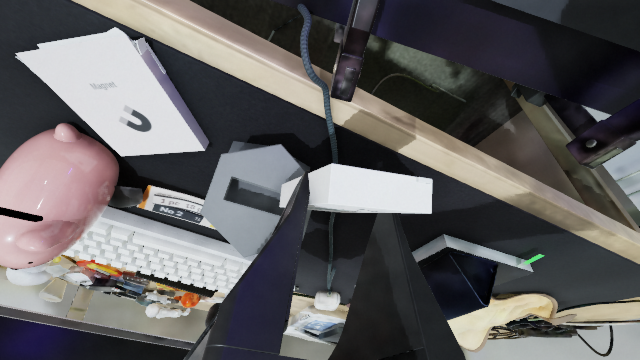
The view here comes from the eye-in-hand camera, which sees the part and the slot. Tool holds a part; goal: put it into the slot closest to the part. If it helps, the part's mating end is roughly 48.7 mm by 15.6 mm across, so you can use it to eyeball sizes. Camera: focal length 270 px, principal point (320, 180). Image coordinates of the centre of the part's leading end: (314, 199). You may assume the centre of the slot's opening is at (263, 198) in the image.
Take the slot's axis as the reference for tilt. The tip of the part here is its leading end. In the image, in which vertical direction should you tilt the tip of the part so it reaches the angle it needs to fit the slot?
Up
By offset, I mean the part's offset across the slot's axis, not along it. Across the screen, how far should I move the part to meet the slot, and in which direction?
35.0 mm to the left
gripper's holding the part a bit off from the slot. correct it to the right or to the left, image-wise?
to the left
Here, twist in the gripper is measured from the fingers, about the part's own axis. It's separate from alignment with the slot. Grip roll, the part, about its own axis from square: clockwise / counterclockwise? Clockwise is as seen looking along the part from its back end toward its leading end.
counterclockwise
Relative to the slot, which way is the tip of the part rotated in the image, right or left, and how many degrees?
Left, 4 degrees
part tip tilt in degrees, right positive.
-4
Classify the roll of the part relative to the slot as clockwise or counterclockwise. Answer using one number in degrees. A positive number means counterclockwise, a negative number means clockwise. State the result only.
+11
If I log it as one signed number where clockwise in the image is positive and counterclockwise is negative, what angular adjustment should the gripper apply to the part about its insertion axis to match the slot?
11°
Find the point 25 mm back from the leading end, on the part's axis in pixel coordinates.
(327, 197)
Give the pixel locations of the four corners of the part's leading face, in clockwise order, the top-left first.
(281, 184), (345, 192), (344, 213), (279, 207)
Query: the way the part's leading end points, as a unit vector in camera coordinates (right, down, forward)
[-0.35, 0.11, 0.93]
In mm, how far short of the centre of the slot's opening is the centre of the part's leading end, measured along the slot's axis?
Unclear when looking along the axis: probably 2 to 22 mm. A side view would help.
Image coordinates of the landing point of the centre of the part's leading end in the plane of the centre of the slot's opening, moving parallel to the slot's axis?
(312, 199)
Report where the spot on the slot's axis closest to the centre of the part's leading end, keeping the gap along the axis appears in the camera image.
(263, 198)
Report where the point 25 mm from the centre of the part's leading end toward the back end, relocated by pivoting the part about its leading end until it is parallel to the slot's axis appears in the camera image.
(324, 198)
